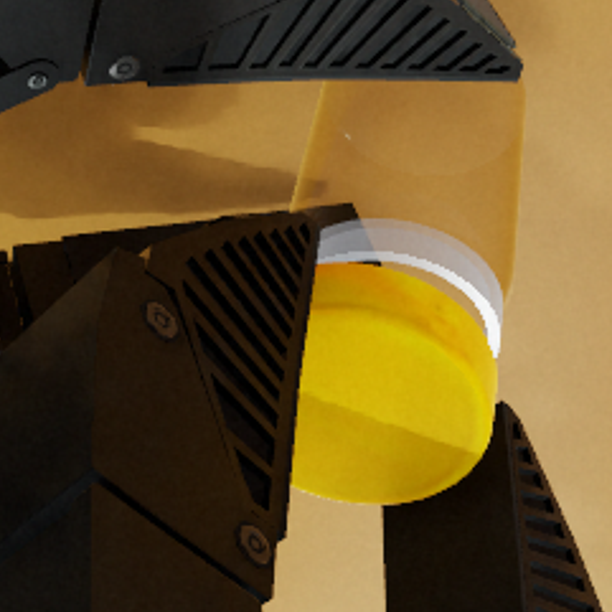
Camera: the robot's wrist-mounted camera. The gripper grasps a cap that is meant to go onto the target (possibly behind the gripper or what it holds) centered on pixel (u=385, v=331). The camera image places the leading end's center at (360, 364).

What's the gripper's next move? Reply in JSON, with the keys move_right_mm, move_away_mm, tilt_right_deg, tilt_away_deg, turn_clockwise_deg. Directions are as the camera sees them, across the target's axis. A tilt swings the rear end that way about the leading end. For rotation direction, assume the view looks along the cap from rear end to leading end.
{"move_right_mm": 3.1, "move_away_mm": 1.7, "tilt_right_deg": 2, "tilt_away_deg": 7, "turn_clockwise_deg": 0}
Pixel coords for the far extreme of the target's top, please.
(373, 400)
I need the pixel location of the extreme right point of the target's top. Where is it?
(499, 351)
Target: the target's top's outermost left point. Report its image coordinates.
(271, 312)
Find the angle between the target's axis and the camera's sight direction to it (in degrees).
50 degrees
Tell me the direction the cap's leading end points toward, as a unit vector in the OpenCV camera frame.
[0.16, -0.72, 0.68]
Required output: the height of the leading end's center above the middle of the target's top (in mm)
9 mm
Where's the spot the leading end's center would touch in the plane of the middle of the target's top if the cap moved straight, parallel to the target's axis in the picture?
(368, 322)
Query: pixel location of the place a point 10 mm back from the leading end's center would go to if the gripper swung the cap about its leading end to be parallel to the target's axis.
(351, 414)
